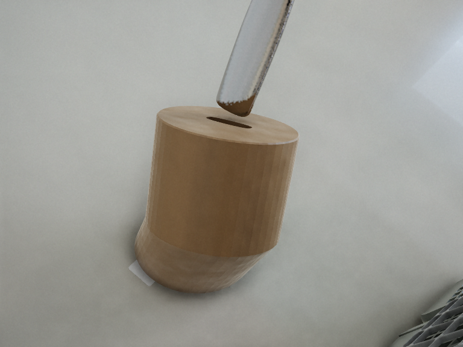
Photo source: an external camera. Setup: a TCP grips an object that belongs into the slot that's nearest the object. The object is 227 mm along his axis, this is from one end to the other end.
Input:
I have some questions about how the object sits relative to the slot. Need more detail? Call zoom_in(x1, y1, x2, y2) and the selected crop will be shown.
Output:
zoom_in(120, 0, 320, 200)
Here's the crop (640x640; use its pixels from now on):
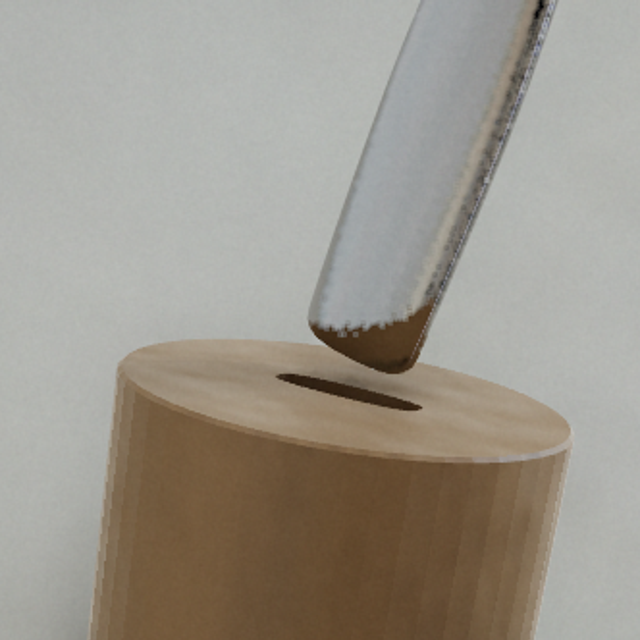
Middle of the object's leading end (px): (354, 355)
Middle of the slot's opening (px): (348, 391)
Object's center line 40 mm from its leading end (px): (453, 92)
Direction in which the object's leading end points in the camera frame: [-0.34, 0.85, 0.40]
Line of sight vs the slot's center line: 78°
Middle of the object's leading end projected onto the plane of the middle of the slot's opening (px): (351, 378)
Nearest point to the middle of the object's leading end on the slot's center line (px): (351, 367)
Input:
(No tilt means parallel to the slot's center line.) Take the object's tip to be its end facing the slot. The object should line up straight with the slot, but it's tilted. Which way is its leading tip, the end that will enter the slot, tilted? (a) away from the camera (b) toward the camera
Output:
a
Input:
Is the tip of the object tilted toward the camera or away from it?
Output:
away
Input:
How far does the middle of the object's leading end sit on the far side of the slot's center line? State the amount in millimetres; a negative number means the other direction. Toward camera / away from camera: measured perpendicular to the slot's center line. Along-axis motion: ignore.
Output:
9.6
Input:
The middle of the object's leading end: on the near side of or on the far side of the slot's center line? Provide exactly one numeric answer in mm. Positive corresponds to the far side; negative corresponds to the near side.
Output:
9.6
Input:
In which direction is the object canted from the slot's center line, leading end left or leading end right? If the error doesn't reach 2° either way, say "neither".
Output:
Left
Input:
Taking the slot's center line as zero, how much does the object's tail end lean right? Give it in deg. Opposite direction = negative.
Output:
11
